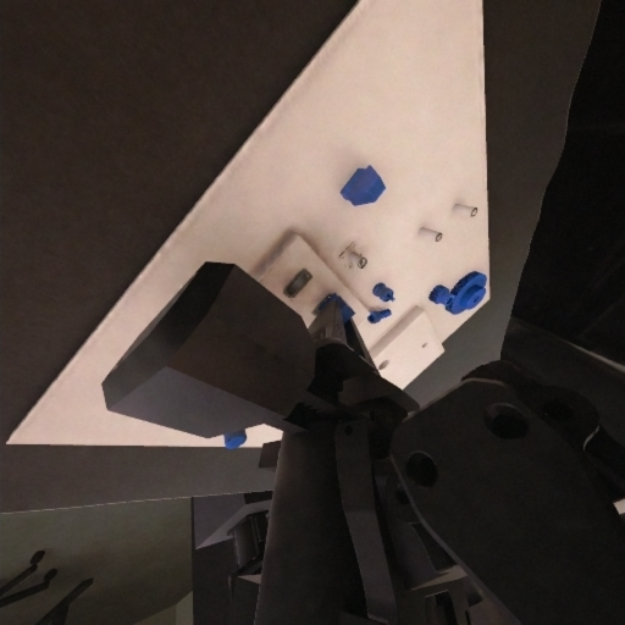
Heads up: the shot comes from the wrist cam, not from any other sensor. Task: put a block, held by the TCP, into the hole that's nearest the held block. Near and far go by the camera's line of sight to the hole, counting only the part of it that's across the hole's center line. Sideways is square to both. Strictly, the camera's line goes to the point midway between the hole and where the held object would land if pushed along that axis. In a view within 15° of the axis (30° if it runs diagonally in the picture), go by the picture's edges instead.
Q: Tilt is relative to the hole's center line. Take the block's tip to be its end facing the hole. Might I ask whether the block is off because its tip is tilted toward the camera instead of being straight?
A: No
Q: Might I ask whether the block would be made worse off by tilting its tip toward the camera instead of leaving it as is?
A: No
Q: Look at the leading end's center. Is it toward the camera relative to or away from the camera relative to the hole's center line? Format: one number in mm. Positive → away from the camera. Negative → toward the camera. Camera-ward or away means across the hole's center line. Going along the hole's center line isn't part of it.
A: -2
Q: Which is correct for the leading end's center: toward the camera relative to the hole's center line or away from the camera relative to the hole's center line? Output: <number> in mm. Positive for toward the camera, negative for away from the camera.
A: 2
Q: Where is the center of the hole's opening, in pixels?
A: (325, 306)
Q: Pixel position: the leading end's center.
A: (330, 302)
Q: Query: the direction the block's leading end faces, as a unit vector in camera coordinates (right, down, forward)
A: [-0.23, -0.49, 0.84]
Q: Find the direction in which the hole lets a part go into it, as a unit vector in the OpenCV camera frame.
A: [-0.44, -0.54, 0.72]
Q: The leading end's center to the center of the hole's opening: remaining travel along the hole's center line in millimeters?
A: 2 mm
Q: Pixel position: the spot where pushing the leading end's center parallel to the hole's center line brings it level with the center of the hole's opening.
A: (328, 301)
